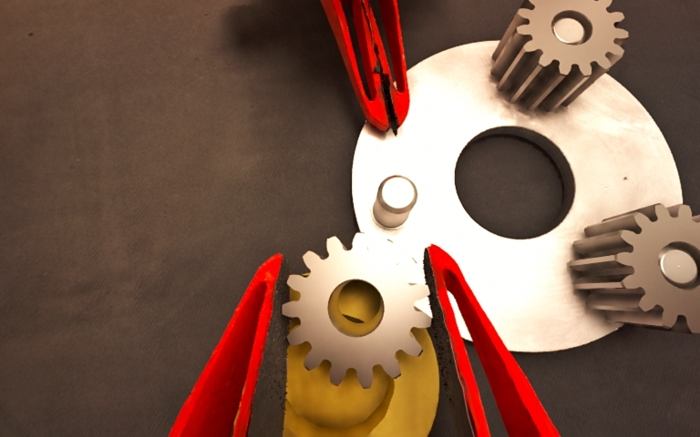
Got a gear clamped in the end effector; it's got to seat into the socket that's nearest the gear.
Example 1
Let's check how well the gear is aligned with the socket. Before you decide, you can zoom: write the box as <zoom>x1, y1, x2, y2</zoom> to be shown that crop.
<zoom>200, 27, 610, 437</zoom>
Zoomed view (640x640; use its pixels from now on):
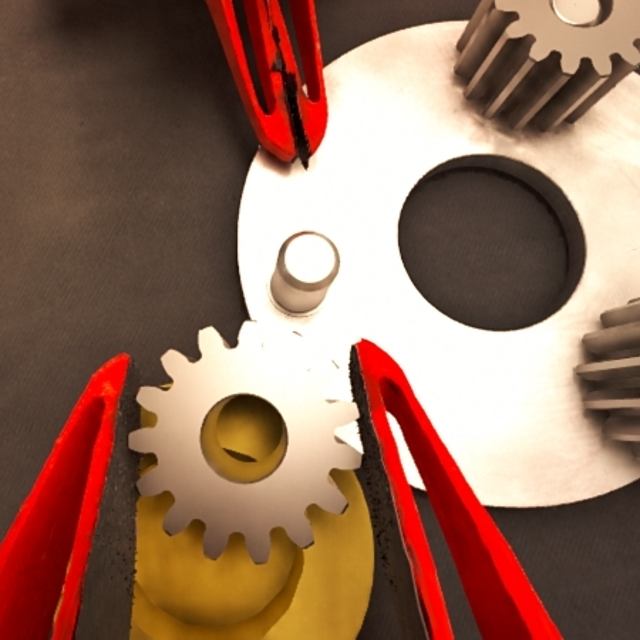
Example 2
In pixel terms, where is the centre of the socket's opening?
(206, 546)
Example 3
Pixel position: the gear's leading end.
(249, 427)
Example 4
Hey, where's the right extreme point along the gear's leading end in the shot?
(344, 427)
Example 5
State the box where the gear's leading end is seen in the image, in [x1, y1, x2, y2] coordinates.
[157, 333, 344, 525]
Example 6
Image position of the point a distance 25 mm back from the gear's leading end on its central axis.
(244, 437)
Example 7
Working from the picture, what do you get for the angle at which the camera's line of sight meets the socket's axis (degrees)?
13°
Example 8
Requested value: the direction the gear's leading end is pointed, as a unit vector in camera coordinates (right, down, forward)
[0.07, 0.17, 0.98]
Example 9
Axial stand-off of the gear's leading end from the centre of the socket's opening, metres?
Can't tell exactly when looking along the axis: roughly 0.0000 to 0.0070 m. A side view would help.
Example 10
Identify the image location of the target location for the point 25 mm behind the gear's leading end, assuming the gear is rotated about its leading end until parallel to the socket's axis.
(250, 431)
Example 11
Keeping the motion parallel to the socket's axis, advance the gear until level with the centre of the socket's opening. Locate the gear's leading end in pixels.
(249, 427)
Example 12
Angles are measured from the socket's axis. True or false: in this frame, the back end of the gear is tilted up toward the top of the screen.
False
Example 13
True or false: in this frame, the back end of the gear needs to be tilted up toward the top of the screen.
True
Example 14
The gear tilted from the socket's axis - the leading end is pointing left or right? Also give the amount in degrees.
right, 2°
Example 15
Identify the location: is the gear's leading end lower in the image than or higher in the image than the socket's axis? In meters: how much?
higher, 0.0257 m
